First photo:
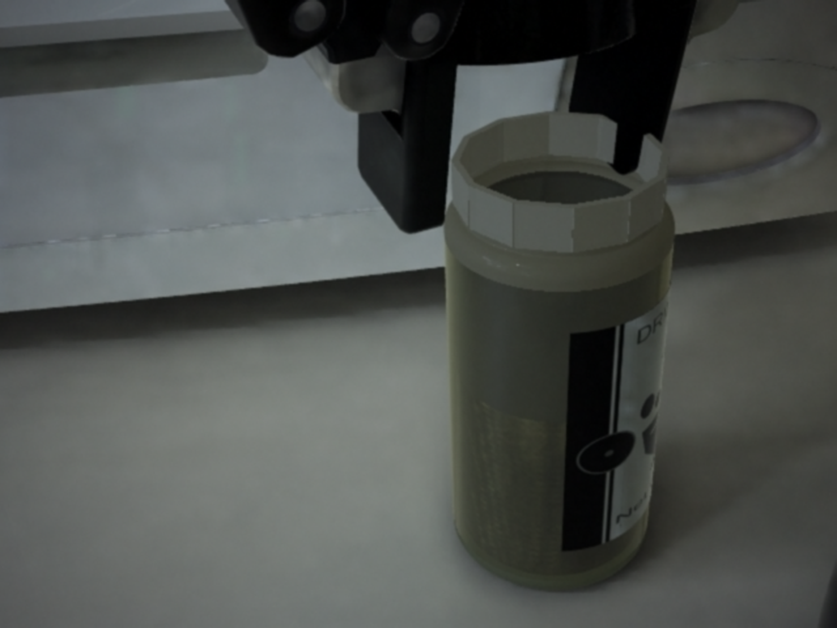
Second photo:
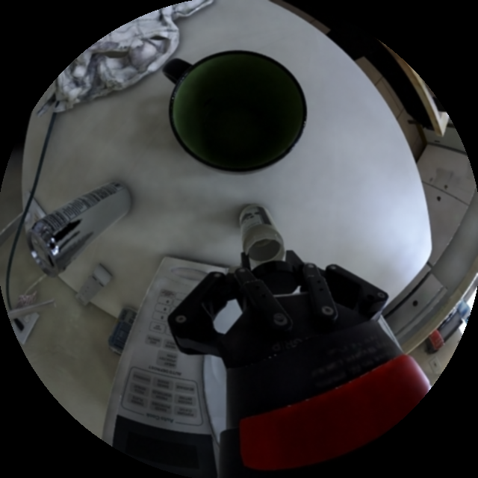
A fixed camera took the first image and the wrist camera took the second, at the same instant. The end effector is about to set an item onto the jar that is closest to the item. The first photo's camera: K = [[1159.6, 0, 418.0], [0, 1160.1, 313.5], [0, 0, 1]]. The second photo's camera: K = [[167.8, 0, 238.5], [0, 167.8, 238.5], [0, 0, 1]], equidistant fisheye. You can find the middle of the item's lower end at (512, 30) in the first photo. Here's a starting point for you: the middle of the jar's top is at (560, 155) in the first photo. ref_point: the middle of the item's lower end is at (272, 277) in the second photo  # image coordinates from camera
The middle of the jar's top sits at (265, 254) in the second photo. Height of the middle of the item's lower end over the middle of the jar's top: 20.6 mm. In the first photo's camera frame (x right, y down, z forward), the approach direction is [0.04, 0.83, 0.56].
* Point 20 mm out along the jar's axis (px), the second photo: (269, 268)
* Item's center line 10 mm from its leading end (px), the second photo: (274, 286)
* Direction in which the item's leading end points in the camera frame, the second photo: [-0.03, -0.61, 0.79]
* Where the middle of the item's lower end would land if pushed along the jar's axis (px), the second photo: (268, 263)
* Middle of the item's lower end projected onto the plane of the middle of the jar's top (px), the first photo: (512, 138)
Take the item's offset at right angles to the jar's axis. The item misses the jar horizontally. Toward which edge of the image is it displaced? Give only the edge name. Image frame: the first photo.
left
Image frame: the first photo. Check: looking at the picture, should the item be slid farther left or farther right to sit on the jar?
Farther right
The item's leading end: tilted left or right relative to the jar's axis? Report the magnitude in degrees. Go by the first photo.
Right, 3°
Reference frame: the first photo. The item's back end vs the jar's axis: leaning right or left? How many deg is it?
Left, 3°
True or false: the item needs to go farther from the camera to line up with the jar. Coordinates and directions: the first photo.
False
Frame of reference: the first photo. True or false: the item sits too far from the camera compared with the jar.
True
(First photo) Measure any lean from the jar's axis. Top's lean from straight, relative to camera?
6° away from the camera.
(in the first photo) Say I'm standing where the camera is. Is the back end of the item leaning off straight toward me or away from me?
Away
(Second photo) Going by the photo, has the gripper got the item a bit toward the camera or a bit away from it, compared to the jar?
A bit away from the camera, 11.4 mm.
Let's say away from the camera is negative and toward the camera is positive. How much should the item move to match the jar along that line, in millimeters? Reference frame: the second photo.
+11.4 mm
